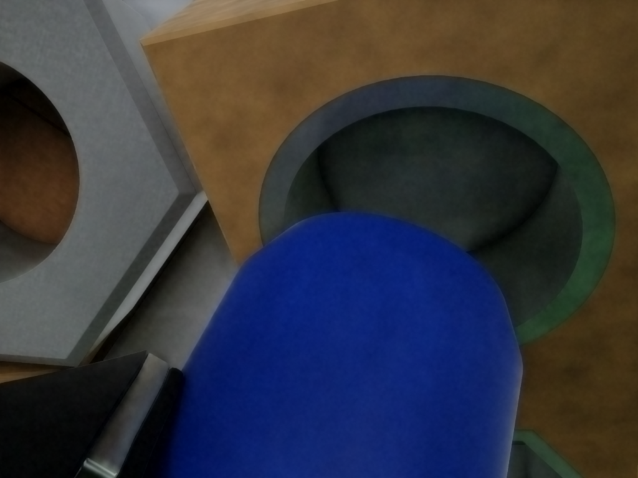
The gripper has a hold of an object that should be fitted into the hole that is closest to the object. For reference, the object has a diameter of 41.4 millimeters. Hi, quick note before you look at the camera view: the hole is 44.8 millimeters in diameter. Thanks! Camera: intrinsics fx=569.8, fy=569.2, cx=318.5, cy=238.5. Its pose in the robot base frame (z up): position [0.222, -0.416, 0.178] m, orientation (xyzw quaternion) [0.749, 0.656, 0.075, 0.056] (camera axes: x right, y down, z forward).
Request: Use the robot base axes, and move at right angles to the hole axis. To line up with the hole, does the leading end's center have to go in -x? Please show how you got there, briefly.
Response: Move right ≈ 5.0 mm, along [0.23, 0.95, 0.21]
Move away from the camera ≈ -4.8 mm, along [0.89, -0.11, -0.45]
x: 5.0 × 0.23 + -4.8 × 0.89 = -3.1 mm
Answer: Yes
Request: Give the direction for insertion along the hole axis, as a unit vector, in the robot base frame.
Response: [-0.40, 0.29, -0.87]
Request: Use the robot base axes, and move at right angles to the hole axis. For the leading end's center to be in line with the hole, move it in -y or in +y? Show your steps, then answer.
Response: Move right ≈ 5.0 mm, along [0.23, 0.95, 0.21]
Move away from the camera ≈ -4.8 mm, along [0.89, -0.11, -0.45]
y: 5.0 × 0.95 + -4.8 × -0.11 = 5.3 mm
Answer: +y
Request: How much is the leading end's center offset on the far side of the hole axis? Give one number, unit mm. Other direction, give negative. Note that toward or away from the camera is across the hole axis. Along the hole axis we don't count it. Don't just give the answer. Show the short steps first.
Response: Leading end at [383, 296], hole at [424, 242]
Gap along the axis ≈ 8.2 mm
Pushed straight in, it lands at [389, 262]
Its miss has a component of 24.2 px away from the camera
Scale that way ≈ 5.0 px/mm
Offset = 24.2 / 5.0 = 4.8 mm
Answer: 4.8
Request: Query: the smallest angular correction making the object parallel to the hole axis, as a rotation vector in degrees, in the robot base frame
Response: [-11, -11, 1]
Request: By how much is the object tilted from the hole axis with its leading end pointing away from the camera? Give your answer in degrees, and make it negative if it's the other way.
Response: -13
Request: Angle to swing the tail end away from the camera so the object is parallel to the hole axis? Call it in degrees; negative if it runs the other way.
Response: -13
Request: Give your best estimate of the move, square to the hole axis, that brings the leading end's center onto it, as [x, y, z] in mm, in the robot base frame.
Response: [-3.2, 5.2, 3.2]
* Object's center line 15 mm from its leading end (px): [352, 384]
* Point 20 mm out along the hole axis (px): [415, 336]
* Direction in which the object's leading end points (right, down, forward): [0.35, -0.72, 0.60]
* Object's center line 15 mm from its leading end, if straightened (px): [370, 374]
